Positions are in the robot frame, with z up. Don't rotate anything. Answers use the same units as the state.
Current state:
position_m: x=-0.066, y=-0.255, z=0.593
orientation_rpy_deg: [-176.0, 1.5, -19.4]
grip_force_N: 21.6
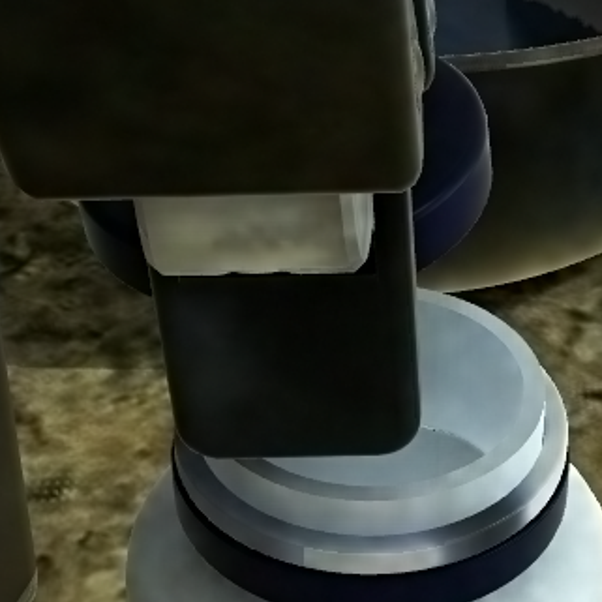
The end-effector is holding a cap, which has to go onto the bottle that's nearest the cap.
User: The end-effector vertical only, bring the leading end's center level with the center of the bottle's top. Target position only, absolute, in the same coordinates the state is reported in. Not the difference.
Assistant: x=-0.066, y=-0.255, z=0.579
